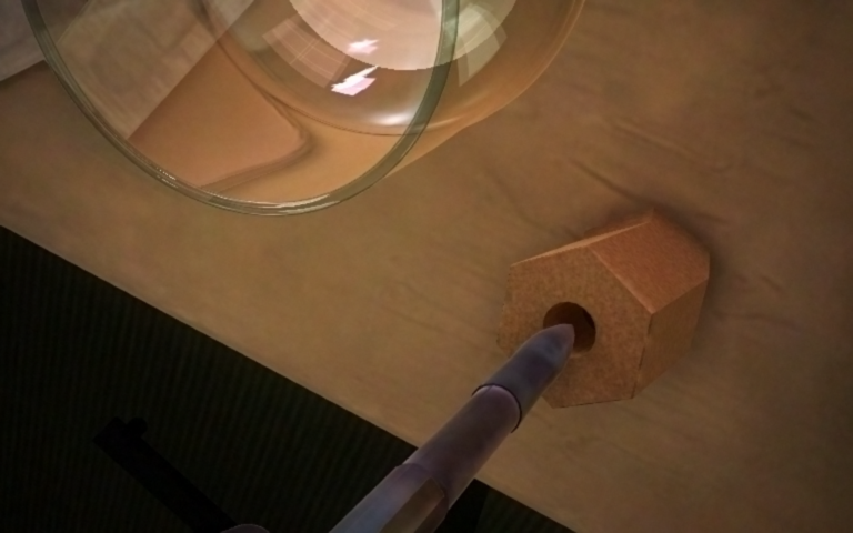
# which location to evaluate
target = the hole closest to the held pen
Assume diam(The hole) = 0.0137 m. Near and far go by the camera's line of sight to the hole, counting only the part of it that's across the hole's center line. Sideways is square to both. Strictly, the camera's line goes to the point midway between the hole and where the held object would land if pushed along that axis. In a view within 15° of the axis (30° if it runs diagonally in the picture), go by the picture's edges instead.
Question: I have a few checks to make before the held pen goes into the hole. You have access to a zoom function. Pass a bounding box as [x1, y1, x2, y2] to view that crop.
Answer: [430, 210, 640, 420]
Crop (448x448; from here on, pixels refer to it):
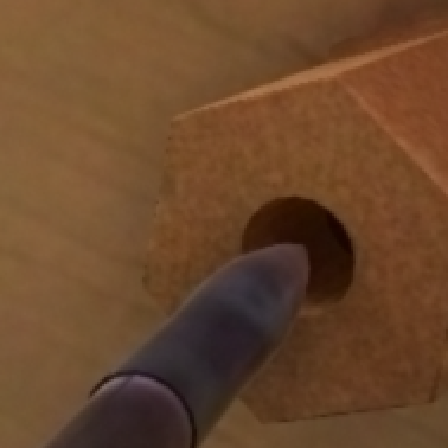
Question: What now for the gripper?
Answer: Tilt the held pen's rear end 7.1° up in the image and 7.3° away from the camera, pivoting on its leading end. Shift the held pen 2.2 mm away from the camera. Then push it straight in.
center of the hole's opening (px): (296, 256)
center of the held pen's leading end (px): (300, 250)
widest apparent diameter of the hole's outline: 124 px
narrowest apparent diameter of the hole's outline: 108 px
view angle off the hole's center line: 29.3°
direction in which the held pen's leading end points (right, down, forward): [0.42, -0.22, 0.88]
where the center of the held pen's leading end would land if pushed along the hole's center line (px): (310, 245)
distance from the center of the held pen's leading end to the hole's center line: 2.2 mm
